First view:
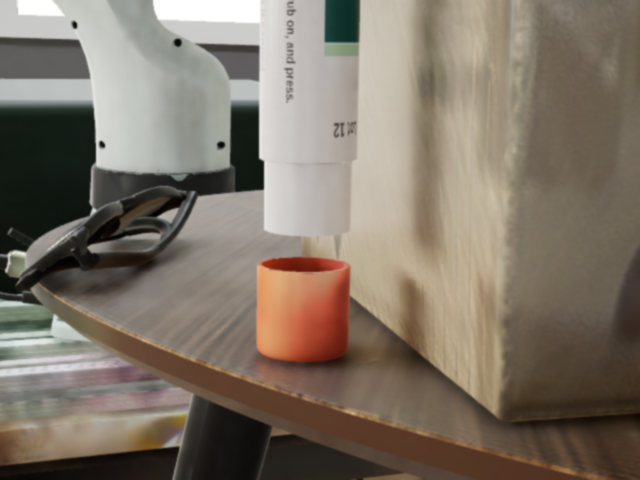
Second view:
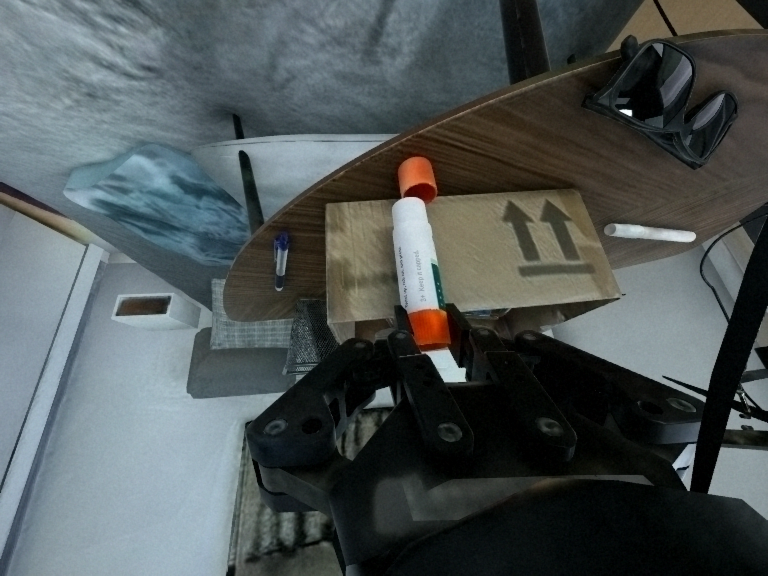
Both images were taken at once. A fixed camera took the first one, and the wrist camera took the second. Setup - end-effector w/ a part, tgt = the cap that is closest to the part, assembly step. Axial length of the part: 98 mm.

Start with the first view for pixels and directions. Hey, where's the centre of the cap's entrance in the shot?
[303, 264]
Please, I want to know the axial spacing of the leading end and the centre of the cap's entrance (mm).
12 mm
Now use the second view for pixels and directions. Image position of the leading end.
[408, 208]
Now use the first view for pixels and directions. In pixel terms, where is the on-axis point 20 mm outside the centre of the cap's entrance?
[305, 194]
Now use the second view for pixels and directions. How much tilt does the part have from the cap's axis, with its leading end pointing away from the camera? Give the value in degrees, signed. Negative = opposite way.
1
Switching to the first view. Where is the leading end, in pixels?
[307, 229]
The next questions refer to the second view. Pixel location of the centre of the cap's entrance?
[419, 195]
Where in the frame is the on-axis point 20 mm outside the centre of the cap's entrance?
[423, 218]
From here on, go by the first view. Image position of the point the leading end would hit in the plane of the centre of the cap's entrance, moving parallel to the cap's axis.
[306, 270]
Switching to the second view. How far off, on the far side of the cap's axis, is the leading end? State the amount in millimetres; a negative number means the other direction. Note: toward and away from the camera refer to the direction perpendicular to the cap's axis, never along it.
-4
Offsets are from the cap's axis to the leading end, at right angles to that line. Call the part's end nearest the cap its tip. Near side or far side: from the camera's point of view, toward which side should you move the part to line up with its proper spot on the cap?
Far side
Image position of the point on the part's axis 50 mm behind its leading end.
[417, 271]
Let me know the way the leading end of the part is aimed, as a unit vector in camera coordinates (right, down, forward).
[-0.09, -0.92, 0.38]
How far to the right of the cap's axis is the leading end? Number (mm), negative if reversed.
-9
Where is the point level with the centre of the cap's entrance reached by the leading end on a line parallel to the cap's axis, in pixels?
[406, 195]
